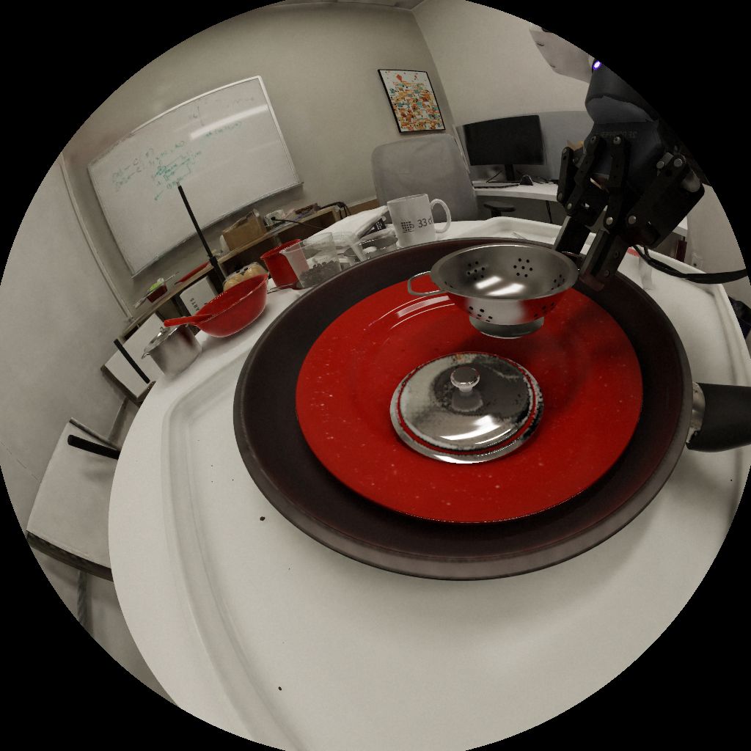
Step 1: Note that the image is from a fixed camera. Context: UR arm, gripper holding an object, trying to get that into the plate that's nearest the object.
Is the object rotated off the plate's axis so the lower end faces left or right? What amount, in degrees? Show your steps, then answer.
Lower end at (506, 316)
30 mm back along its center line: (504, 278)
If it were straight, that would be at (505, 278)
The difference has a component of 1.6 px left
At about 1.44 px/mm, that's 1.6 / 1.44 = 1.1 mm
Its top leans asin(1.1 / 30) = 2° that way, so its lower end points right
So: 2° right

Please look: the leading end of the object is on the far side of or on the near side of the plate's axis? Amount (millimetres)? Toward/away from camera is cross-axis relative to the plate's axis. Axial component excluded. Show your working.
Lower end at (506, 316), plate at (466, 334)
Gap along the axis ≈ 6.7 mm
Pushed straight in, it lands at (506, 323)
Its miss has a component of 10.9 px to the far side
Scale that way ≈ 0.77 px/mm
Offset = 10.9 / 0.77 = 14.2 mm
So: 14.2 mm to the far side

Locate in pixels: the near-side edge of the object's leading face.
(509, 338)

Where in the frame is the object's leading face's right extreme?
(543, 315)

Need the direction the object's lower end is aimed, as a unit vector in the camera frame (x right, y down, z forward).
[0.30, 0.72, 0.62]

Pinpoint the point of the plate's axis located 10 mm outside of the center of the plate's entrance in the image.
(465, 323)
